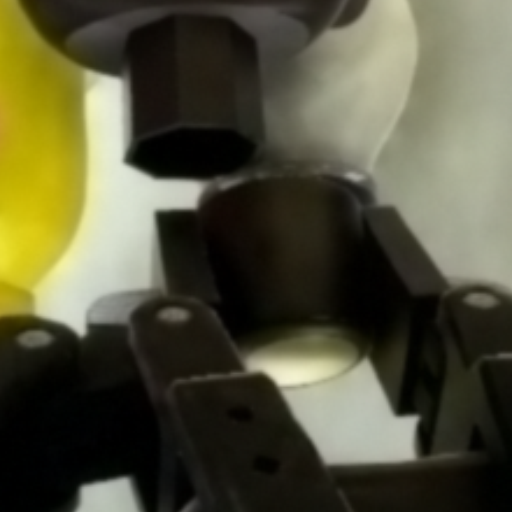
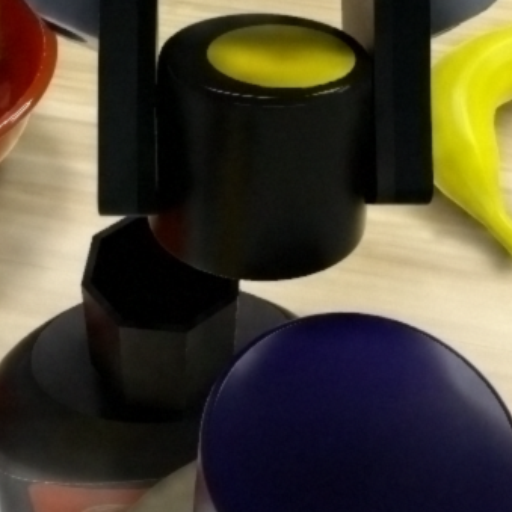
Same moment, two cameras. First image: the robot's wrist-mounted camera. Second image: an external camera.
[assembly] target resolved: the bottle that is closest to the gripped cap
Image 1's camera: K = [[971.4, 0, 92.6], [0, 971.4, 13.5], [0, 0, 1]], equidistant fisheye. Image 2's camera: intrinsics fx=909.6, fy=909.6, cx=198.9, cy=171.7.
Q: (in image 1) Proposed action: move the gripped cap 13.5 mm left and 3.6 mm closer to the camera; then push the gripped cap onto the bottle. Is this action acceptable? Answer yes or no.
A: No. Swing the gripped cap's rear end 12.8° farther from the camera, pivoting on its leading end. Then make that move, and push it straight on.
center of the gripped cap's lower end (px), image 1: x=274, y=226
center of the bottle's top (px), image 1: x=194, y=153
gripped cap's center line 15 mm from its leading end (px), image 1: x=283, y=299
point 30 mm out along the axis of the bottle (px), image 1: x=201, y=313
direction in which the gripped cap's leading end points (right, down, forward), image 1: [0.00, -0.70, 0.72]
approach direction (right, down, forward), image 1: [0.00, -0.84, 0.54]
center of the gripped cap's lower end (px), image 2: x=256, y=213
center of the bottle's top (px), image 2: x=163, y=266
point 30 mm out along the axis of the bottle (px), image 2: x=160, y=126
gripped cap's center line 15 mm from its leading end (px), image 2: x=260, y=125
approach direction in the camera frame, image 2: [-0.02, 0.70, 0.71]
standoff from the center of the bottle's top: 13.9 mm
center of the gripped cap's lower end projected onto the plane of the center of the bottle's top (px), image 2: x=251, y=272
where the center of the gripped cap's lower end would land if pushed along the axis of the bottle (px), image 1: x=268, y=156
